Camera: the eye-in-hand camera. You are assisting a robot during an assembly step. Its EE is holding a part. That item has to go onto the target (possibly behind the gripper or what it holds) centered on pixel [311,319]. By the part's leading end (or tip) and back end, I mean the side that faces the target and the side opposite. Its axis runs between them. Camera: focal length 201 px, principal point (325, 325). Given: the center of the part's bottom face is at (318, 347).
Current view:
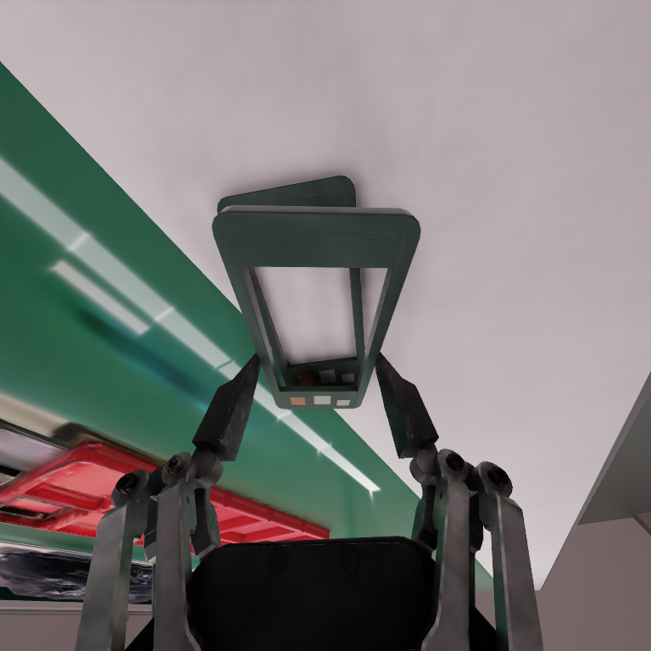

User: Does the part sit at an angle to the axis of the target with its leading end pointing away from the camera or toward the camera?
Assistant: Toward
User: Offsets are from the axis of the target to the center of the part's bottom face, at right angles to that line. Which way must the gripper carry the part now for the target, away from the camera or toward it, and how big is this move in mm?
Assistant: Toward the camera, 5.9 mm.
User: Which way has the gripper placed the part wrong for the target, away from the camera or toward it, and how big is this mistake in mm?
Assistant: Away from the camera, 5.9 mm.
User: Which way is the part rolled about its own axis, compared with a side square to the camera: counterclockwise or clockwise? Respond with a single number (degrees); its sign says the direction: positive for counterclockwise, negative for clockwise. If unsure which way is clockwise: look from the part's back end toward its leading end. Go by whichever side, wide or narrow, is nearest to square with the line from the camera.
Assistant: 1
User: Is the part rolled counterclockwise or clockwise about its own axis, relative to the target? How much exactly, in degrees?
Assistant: Clockwise, 10°
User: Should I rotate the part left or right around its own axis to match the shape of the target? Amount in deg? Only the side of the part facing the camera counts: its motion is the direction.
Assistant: Left, 10°
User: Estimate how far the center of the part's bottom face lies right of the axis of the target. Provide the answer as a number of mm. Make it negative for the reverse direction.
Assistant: 5.7
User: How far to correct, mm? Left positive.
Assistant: 5.7 mm
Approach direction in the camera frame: [-0.02, -0.56, 0.83]
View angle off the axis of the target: 32°
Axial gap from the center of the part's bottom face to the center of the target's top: 25.5 mm
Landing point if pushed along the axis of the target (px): (318, 326)
